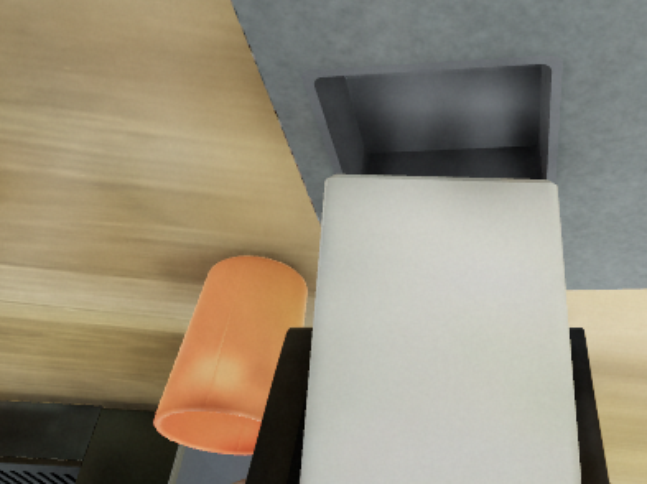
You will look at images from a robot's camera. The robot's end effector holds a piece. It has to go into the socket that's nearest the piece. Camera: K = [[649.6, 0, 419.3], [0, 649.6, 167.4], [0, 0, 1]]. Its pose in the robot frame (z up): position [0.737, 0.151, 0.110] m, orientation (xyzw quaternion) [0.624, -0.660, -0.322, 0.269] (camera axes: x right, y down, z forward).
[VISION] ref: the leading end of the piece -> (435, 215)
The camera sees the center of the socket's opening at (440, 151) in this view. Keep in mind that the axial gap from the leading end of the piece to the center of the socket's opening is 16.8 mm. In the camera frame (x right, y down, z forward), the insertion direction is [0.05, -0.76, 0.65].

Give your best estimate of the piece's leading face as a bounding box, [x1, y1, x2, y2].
[324, 170, 559, 249]

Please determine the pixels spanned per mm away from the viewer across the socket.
3.5

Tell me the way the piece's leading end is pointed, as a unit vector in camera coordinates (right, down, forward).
[0.01, -0.91, 0.42]

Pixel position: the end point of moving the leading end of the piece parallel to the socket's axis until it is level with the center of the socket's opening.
(438, 143)

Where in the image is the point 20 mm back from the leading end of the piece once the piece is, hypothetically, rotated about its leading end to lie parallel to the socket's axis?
(431, 322)

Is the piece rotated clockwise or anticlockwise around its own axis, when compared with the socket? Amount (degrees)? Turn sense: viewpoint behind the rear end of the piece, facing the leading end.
Clockwise, 9.1 degrees

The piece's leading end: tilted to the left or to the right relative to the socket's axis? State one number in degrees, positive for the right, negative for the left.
-1.8

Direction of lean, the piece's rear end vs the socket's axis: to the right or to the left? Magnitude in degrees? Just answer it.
Right, 1.8 degrees

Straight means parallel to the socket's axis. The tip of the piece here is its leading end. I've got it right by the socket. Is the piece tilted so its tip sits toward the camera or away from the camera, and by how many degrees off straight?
Tip toward the camera, 15.7°

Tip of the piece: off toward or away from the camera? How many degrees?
Toward, 15.7°

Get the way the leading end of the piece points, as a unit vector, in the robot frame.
[0.27, 0.01, -0.96]

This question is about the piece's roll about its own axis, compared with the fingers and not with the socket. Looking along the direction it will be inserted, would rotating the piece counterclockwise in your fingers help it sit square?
Yes

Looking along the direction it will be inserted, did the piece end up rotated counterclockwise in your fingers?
No

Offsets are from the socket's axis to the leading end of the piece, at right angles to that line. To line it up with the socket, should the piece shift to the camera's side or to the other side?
the other side

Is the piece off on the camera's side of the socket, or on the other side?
the camera's side

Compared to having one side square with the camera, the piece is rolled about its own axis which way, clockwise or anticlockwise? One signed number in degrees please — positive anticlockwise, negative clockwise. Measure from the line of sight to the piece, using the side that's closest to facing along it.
-3.0

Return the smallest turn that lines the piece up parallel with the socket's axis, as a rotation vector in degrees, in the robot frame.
[-1, 16, 0]

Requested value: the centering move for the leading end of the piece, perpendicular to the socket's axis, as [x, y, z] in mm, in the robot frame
[-2.3, -0.3, 0.0]
